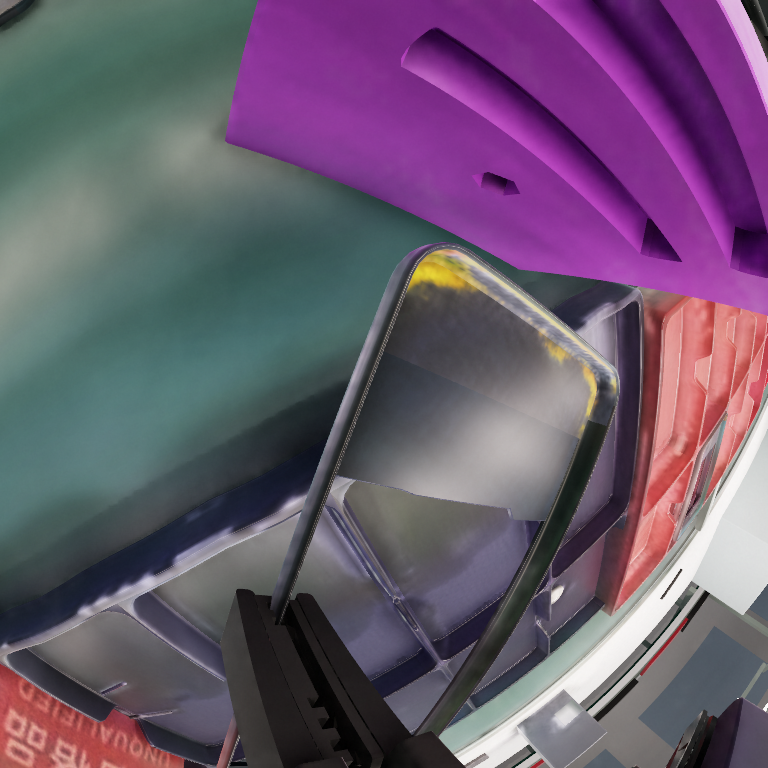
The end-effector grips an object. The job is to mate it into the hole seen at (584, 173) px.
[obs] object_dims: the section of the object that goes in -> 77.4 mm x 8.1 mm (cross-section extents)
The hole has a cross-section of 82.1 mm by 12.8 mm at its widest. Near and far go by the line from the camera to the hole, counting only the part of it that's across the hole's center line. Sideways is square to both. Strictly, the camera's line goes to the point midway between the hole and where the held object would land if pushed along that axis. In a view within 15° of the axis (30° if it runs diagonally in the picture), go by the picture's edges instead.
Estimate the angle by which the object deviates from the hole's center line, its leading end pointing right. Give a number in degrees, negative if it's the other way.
-1
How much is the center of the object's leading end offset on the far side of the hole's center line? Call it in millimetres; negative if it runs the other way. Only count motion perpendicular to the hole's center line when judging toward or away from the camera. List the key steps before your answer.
Leading end at [548, 317], hole at [584, 173]
Gap along the axis ≈ 28.3 mm
Pushed straight in, it lands at [579, 204]
Its miss has a component of 31.2 px to the far side
Scale that way ≈ 1.96 px/mm
Offset = 31.2 / 1.96 = 15.9 mm
Final answer: 15.9
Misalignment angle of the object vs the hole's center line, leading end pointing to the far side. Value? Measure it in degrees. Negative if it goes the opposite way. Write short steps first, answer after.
Leading end at [548, 317]
50 mm back along its center line: [468, 528]
If it were straight, that would be at [471, 516]
The difference has a component of 15.3 px to the near side
At about 1.79 px/mm, that's 15.3 / 1.79 = 8.5 mm
Its rear end leans asin(8.5 / 50) = 10° that way, so its leading end points to the far side
Final answer: 10
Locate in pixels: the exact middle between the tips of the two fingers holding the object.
[265, 620]
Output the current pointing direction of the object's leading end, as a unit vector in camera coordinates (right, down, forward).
[0.36, -0.93, -0.01]
